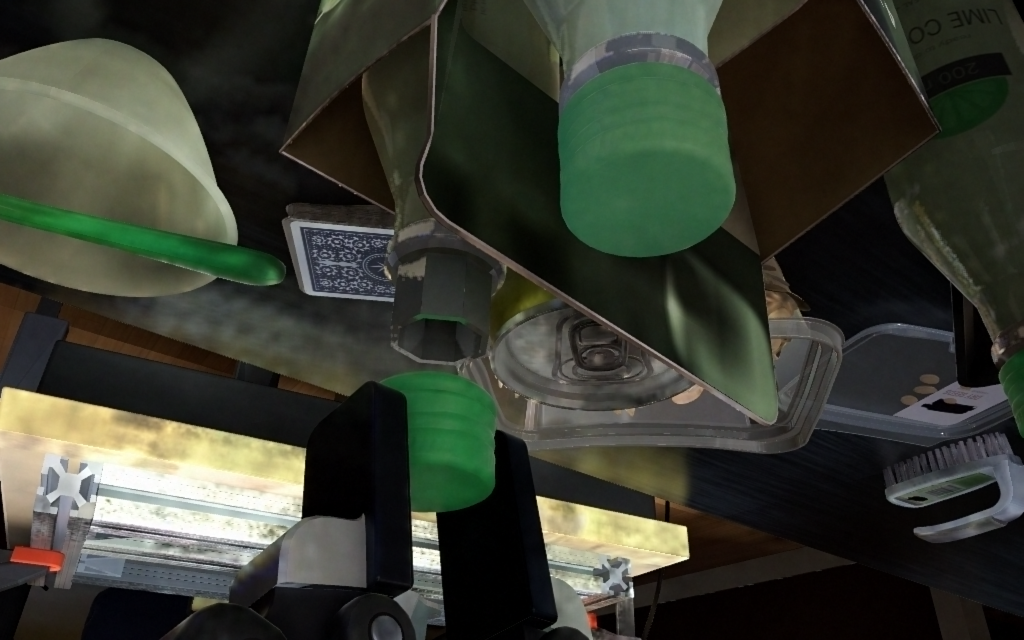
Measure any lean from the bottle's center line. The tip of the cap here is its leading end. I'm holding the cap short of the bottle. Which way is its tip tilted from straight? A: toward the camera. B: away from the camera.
B
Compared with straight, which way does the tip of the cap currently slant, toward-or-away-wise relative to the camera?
Away from the camera
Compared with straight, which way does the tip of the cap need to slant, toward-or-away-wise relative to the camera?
Toward the camera
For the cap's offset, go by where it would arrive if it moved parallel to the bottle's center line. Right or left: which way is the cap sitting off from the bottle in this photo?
left
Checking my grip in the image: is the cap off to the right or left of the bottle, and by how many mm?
Left, 0.8 mm
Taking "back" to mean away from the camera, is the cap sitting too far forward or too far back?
too far back
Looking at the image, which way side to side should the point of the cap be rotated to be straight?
Right
